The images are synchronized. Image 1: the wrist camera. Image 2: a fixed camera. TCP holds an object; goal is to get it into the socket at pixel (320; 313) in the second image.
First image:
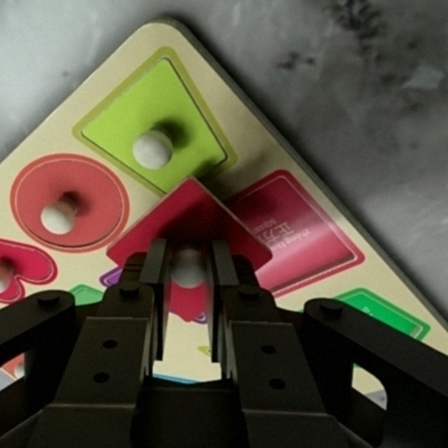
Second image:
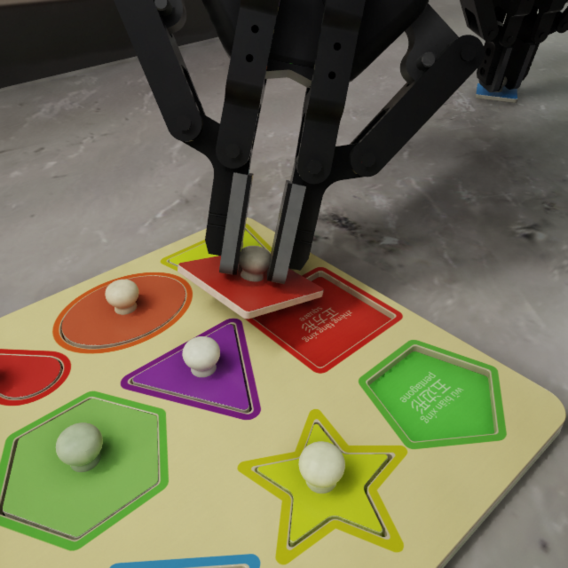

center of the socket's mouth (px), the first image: (270, 243)
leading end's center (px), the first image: (188, 250)
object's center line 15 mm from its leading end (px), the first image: (188, 275)
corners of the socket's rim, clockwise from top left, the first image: (189, 228), (282, 175), (358, 258), (261, 298)
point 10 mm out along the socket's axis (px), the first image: (268, 262)
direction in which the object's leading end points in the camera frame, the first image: [0.03, -0.35, 0.94]
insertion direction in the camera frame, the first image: [0.23, -0.52, 0.82]
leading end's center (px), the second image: (250, 283)
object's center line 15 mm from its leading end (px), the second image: (256, 249)
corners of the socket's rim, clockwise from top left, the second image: (245, 312), (320, 270), (396, 315), (320, 368)
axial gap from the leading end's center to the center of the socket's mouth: 13.0 mm
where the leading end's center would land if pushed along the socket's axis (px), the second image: (252, 309)
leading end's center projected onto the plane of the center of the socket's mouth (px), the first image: (196, 225)

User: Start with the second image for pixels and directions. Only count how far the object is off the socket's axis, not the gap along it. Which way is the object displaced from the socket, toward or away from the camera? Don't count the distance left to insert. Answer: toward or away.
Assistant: away

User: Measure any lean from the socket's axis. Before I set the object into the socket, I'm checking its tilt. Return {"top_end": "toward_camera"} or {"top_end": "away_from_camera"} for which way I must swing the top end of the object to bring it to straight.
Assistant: {"top_end": "toward_camera"}

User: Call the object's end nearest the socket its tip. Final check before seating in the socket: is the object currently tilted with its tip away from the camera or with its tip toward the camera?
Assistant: It is tilted with its tip 12° toward the camera.

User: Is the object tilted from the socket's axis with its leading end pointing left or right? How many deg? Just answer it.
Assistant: left, 12 degrees

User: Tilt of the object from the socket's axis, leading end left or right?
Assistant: left

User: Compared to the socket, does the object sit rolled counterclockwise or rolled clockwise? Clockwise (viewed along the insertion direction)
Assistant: counterclockwise

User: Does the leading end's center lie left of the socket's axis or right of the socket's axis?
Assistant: left

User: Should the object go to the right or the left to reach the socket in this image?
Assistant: The right

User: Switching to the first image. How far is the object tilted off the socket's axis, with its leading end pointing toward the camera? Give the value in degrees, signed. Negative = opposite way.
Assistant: -13

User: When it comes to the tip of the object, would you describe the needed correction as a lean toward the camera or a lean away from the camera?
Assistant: Toward
